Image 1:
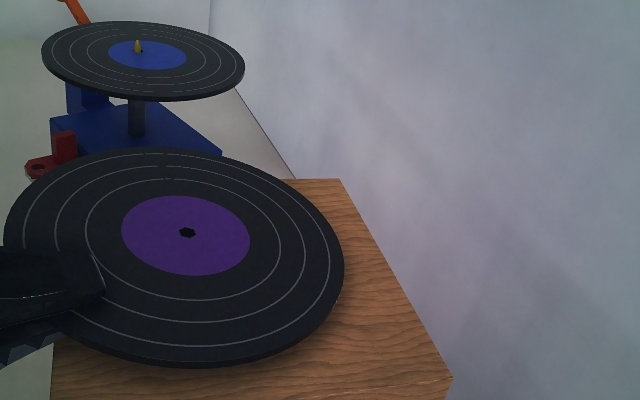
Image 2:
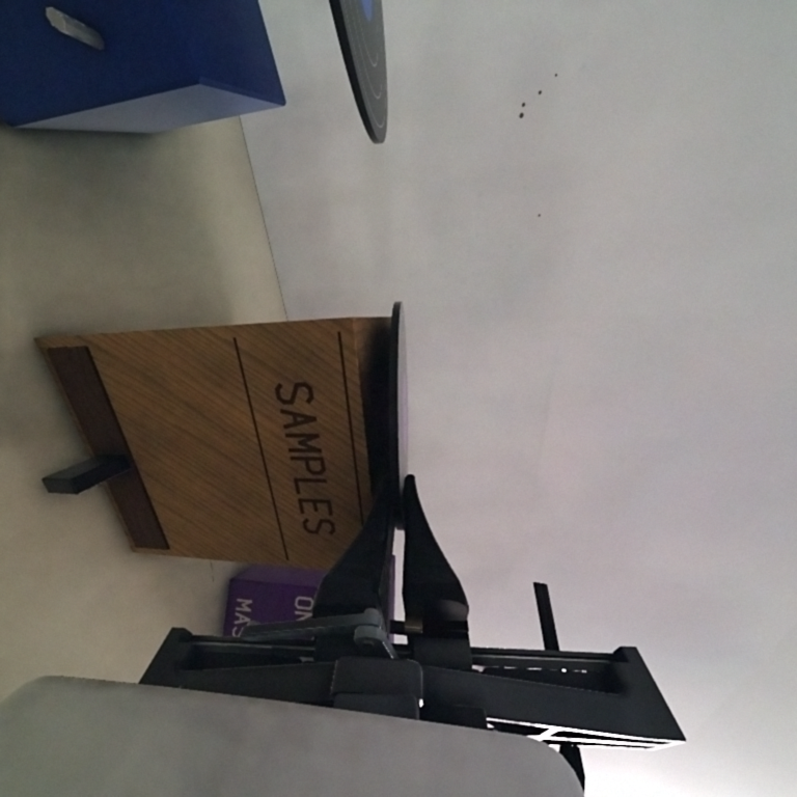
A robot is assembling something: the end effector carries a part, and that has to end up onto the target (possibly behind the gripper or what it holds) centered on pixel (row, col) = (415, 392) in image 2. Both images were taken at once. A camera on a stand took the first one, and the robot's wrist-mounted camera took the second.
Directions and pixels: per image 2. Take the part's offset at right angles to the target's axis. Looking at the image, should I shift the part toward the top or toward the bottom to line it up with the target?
Shift it toward the bottom of the image.

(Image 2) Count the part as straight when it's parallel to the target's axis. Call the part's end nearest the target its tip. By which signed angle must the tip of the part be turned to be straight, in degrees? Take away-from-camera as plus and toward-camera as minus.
+5°

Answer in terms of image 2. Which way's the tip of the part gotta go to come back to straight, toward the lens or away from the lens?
Away

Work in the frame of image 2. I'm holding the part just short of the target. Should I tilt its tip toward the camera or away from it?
Away from the camera.

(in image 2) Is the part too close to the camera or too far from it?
Too close
